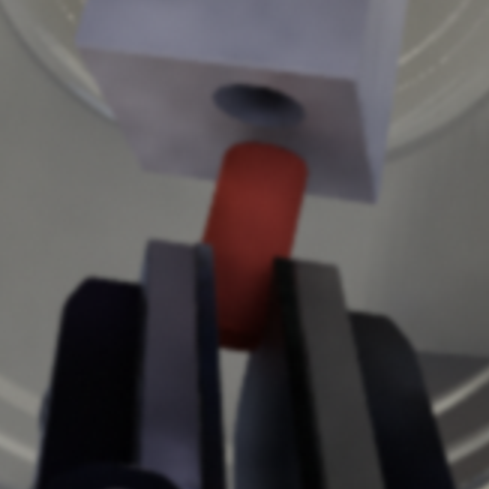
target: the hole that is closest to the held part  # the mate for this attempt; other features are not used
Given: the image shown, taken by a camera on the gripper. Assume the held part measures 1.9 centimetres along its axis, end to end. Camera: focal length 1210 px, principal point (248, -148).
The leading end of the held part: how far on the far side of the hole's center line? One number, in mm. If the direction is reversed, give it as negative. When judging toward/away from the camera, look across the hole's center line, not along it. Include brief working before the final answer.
Leading end at (267, 157), hole at (258, 106)
Gap along the axis ≈ 2.5 mm
Pushed straight in, it lands at (271, 135)
Its miss has a component of 26.0 px farther from the camera
Scale that way ≈ 3.72 px/mm
Offset = 26.0 / 3.72 = 7.0 mm
Answer: +7.0

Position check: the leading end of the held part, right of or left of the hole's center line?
right

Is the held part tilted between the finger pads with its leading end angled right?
yes

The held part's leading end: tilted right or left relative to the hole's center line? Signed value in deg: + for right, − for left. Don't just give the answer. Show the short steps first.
Leading end at (267, 157)
10 mm back along its center line: (248, 248)
If it were straight, that would be at (248, 247)
The difference has a component of 0.4 px left
At about 9.65 px/mm, that's 0.4 / 9.65 = 0.0 mm
Its rear end leans asin(0.0 / 10) = 0° that way
Answer: 0

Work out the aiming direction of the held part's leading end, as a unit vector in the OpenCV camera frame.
[0.21, -0.80, 0.57]

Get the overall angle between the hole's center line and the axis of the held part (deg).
0
